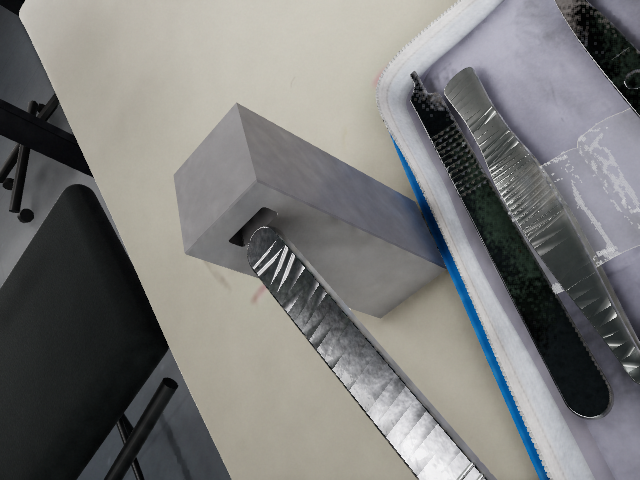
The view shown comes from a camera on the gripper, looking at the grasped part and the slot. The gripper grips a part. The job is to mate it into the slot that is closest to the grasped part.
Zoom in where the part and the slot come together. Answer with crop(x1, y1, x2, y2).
crop(130, 150, 400, 420)
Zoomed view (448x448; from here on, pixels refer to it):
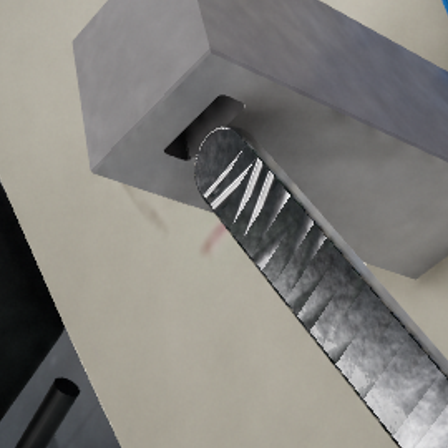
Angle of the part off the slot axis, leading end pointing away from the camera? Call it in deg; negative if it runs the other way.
7
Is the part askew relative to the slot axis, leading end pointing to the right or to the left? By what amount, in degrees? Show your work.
Leading end at (207, 142)
30 mm back along its center line: (340, 303)
If it were straight, that would be at (258, 356)
The difference has a component of 91.8 px to the right
At about 9.56 px/mm, that's 91.8 / 9.56 = 9.6 mm
Its tail end leans asin(9.6 / 30) = 19° that way, so its leading end points to the left
Answer: left, 19°
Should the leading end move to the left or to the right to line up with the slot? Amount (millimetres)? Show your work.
Leading end at (207, 142), slot at (204, 128)
Gap along the axis ≈ 2.2 mm
Pushed straight in, it lands at (203, 129)
Its miss has a component of 0.8 px to the left
Scale that way ≈ 8.07 px/mm
Offset = 0.8 / 8.07 = 0.1 mm
Answer: right, 0.1 mm
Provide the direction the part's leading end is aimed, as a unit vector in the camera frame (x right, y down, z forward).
[-0.53, -0.56, 0.63]
